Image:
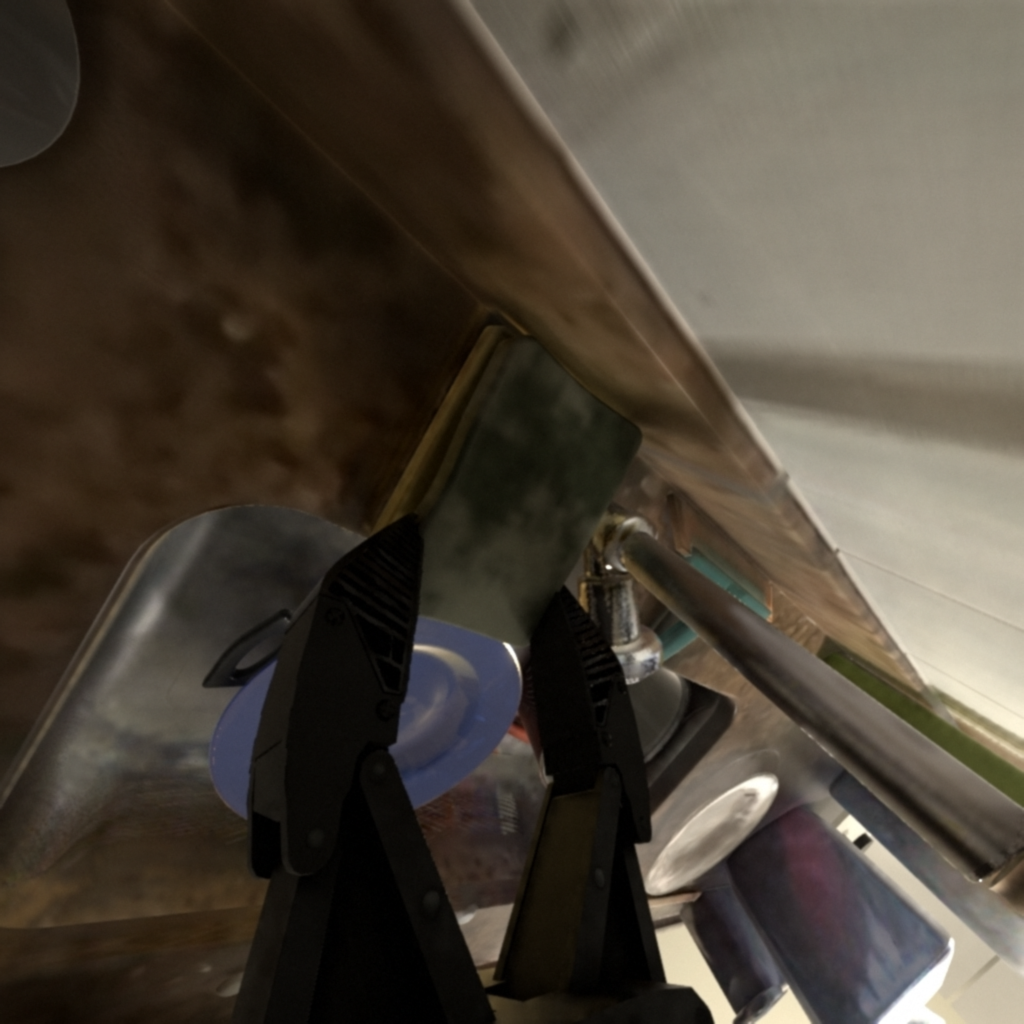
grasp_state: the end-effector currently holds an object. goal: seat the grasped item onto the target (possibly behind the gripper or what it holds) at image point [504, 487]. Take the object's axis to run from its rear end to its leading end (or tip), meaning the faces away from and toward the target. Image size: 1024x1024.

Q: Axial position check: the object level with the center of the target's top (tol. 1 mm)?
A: no
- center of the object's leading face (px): [506, 499]
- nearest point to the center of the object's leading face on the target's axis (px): [514, 496]

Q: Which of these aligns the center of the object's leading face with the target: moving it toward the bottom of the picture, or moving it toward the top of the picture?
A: up

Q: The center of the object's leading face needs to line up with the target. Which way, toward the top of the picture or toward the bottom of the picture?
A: up
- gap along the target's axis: 11.4 mm

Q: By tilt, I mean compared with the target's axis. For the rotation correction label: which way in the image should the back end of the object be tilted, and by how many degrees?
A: Left, 3°

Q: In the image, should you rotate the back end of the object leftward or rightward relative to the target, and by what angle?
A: Leftward, 3°
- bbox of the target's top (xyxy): [367, 321, 625, 604]
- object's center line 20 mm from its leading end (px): [527, 513]
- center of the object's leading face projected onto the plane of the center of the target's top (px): [497, 490]

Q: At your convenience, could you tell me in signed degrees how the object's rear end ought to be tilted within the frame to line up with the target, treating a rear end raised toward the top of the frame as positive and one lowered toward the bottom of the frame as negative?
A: -6°

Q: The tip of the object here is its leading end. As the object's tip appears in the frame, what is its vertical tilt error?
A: Tip tilted down
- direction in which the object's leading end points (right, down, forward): [-0.43, -0.29, 0.86]
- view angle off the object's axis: 29°

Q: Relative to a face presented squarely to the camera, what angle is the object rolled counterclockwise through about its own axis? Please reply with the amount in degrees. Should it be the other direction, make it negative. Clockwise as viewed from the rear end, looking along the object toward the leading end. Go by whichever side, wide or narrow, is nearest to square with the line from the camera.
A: 5
